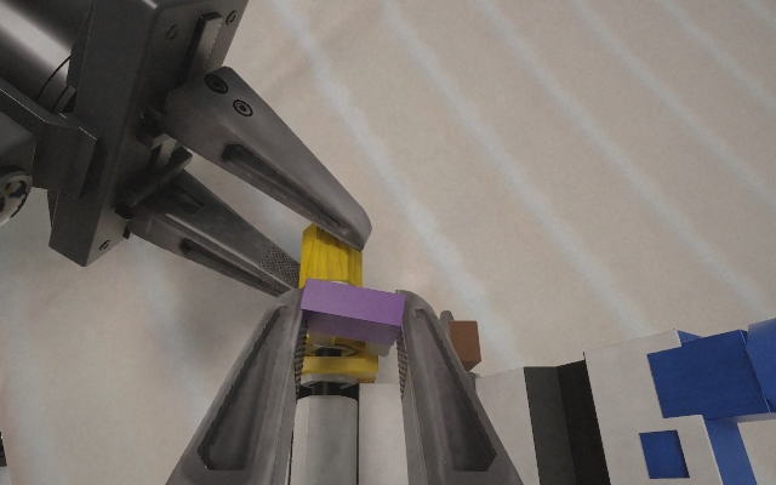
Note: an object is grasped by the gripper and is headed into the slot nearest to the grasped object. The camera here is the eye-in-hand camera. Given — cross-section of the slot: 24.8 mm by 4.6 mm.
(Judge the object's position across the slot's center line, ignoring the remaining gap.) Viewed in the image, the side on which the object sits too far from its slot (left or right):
Right
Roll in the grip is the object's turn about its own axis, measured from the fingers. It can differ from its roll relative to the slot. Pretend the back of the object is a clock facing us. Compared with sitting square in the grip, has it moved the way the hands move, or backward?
It has moved the way the hands move, 8.9°.
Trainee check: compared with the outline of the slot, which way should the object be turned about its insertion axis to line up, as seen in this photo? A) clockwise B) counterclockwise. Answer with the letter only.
B
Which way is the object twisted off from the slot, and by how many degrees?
Clockwise, 9.7°
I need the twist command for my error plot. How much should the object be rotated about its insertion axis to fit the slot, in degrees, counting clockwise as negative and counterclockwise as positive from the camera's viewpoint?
9.7°
